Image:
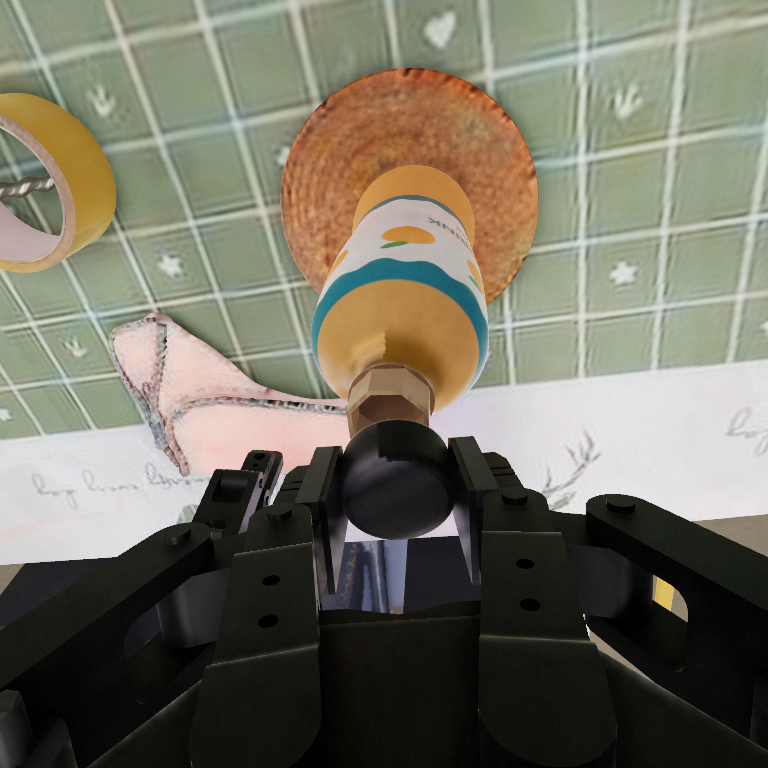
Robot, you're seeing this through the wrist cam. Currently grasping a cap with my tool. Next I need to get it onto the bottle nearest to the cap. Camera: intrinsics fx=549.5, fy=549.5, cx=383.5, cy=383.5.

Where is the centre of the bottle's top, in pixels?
(387, 425)

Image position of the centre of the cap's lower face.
(395, 458)

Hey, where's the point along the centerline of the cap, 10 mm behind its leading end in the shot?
(397, 482)

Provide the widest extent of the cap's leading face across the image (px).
105

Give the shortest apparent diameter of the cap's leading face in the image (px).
82

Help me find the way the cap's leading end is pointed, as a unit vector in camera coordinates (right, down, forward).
[-0.03, -0.52, 0.85]

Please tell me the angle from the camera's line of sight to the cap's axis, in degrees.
39

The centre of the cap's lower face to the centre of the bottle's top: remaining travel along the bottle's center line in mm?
5 mm

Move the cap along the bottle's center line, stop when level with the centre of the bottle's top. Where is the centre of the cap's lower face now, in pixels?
(396, 446)

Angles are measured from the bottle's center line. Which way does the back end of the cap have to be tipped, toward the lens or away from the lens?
Away from the lens

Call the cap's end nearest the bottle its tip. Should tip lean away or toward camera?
toward

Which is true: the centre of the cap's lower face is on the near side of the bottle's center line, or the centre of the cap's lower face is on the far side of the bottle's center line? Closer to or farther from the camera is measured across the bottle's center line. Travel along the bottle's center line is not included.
Far side

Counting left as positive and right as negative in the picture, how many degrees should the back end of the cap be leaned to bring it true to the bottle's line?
6°
